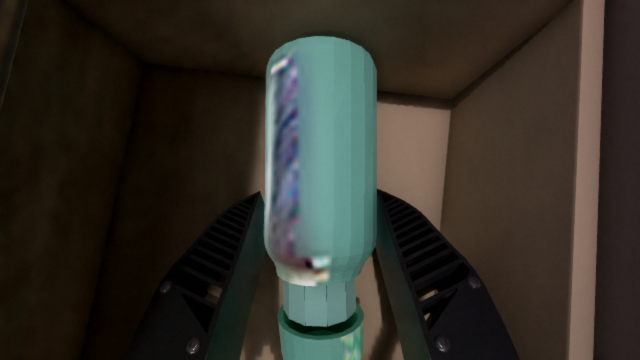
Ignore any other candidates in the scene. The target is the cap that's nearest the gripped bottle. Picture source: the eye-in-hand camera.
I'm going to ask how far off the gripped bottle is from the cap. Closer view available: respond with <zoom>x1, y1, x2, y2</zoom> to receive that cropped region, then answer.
<zoom>90, 0, 450, 360</zoom>
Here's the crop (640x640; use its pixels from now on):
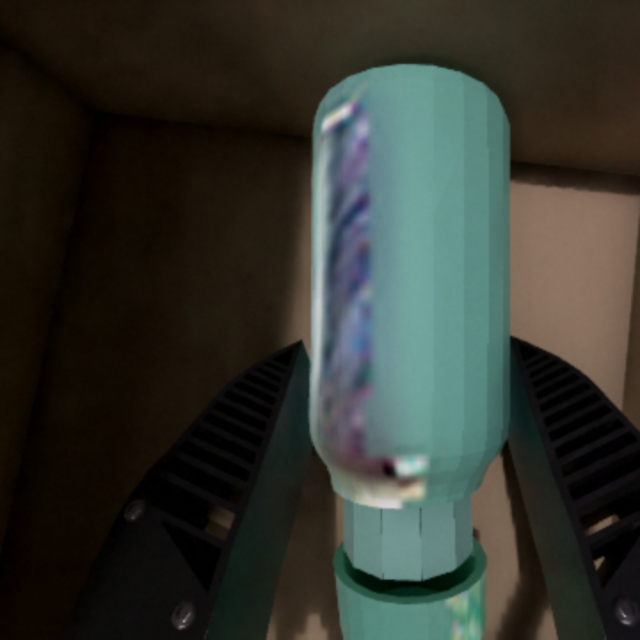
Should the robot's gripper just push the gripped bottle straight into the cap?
Yes. It's lined up and straight, so push it straight in.
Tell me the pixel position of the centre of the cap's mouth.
(409, 553)
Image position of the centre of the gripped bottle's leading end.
(408, 541)
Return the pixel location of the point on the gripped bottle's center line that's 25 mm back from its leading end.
(406, 446)
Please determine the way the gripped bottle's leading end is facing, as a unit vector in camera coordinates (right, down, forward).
[0.02, 1.00, -0.05]
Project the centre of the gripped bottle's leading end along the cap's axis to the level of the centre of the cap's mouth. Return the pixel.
(409, 553)
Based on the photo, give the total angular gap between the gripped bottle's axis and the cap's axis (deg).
1
